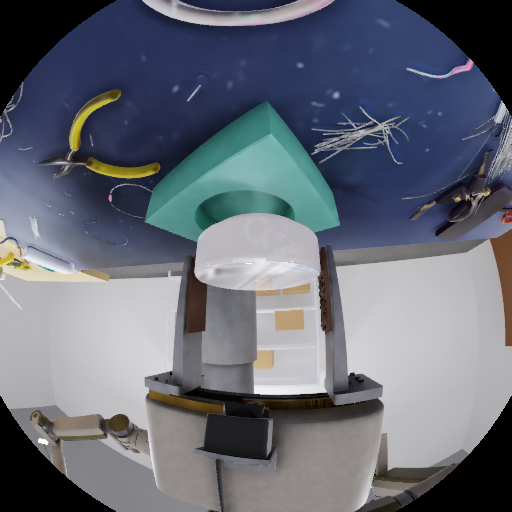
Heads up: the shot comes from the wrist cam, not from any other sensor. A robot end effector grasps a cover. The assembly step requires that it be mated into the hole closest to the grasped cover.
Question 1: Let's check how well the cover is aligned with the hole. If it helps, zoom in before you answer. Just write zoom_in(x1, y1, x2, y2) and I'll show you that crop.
zoom_in(100, 80, 360, 340)
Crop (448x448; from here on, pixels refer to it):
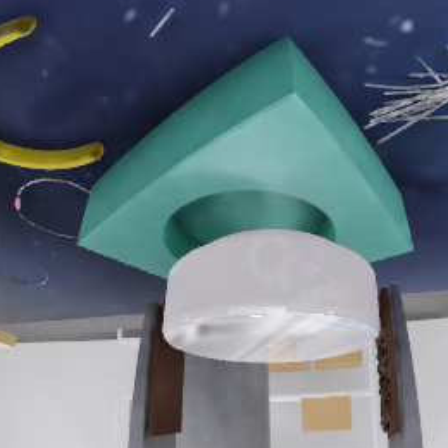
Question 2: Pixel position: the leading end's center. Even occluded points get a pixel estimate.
[272, 270]
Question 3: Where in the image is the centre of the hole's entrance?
[249, 243]
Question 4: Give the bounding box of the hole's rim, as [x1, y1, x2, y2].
[163, 189, 336, 277]
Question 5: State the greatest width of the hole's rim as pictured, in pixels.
173
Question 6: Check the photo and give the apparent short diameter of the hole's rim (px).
88
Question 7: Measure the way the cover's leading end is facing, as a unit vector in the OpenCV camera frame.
[0.00, -0.94, 0.34]
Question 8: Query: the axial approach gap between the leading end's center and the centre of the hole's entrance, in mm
22.1
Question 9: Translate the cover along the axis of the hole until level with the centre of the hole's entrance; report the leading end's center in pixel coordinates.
[270, 223]
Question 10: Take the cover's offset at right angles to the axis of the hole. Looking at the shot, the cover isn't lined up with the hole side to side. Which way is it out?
Right
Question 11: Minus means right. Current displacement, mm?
-9.5 mm
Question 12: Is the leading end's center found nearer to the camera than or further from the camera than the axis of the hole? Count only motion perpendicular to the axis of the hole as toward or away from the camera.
Nearer
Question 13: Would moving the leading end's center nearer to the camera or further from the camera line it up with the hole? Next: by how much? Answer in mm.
17.1 mm further
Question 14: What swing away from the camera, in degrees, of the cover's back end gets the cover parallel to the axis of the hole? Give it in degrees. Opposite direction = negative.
1
